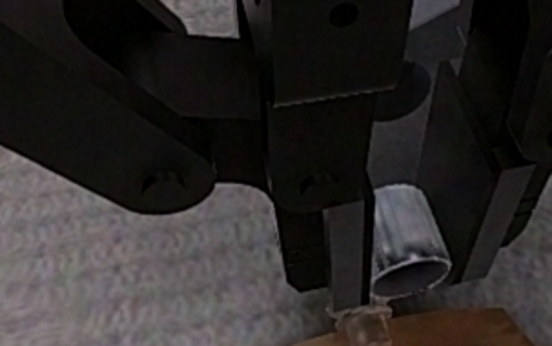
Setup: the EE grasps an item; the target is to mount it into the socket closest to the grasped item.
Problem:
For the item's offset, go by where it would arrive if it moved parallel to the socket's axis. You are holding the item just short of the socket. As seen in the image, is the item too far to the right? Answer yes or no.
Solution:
No
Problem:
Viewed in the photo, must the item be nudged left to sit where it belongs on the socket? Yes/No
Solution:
No
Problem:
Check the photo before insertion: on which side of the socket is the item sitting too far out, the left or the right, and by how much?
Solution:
The left, 9.2 mm
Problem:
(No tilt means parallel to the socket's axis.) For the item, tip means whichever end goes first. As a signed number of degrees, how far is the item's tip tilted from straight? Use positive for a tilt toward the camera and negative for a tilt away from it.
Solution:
+7°
